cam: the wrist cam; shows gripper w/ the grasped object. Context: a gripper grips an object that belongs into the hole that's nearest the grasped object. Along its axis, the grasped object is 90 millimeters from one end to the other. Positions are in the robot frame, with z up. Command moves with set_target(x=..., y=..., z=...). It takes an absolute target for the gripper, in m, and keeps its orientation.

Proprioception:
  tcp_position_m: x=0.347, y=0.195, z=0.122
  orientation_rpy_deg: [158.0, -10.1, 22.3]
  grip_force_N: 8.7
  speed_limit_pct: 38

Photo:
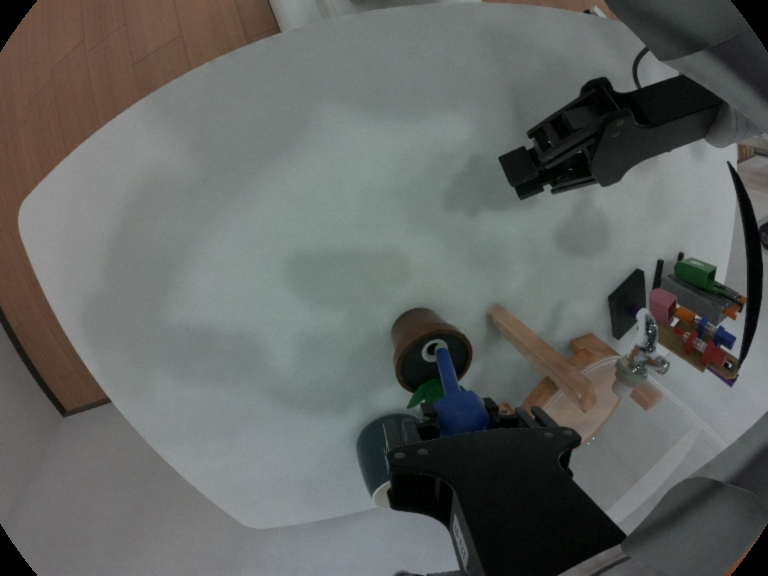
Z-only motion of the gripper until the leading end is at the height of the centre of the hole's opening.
set_target(x=0.347, y=0.195, z=0.119)
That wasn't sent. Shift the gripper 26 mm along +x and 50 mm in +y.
set_target(x=0.373, y=0.245, z=0.122)
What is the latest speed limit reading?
38%
